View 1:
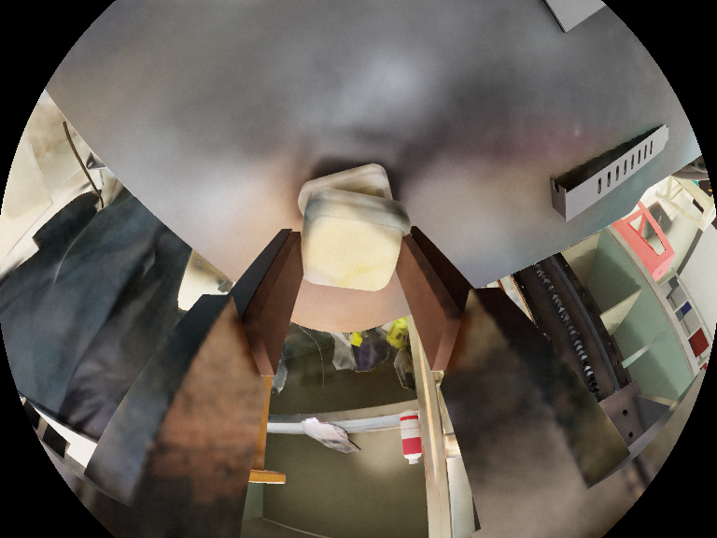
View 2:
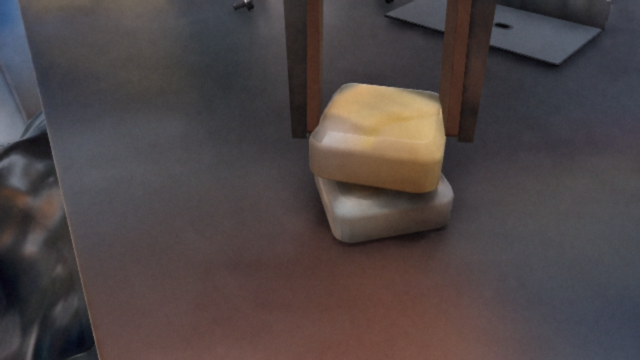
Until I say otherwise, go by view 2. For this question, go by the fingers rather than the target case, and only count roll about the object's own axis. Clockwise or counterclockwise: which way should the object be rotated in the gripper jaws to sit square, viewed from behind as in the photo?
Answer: Counterclockwise
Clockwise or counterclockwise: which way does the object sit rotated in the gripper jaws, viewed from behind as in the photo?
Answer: Clockwise
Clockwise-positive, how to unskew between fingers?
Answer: -12°
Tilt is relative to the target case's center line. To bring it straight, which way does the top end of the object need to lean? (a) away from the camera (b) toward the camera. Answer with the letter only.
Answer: b
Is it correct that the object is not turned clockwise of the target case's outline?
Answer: No
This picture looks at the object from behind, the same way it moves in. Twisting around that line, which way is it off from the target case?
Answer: Clockwise.
